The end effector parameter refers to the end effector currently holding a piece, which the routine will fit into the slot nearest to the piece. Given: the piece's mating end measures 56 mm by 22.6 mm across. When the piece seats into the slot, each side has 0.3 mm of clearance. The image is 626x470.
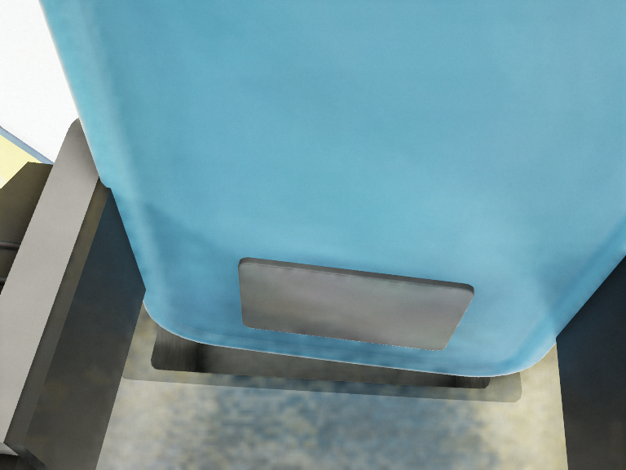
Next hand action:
Swing the piece's rear end 5 degrees left, pivoting on its leading end. Twist it 2 degrees counterclockwise, as seen from its rear end. Shift the piece 3 mm left and 2 mm away from the camera. Then guide it straight in.

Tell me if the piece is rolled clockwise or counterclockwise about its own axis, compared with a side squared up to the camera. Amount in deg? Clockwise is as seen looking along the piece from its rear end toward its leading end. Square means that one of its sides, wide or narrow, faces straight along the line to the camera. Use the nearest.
counterclockwise, 5 degrees
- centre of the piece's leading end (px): (342, 298)
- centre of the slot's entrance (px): (321, 316)
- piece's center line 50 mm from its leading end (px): (390, 62)
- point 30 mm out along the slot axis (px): (318, 216)
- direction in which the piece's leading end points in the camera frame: [-0.06, 0.53, 0.84]
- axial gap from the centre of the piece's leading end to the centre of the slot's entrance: 11 mm
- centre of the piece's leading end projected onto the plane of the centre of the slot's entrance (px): (341, 329)
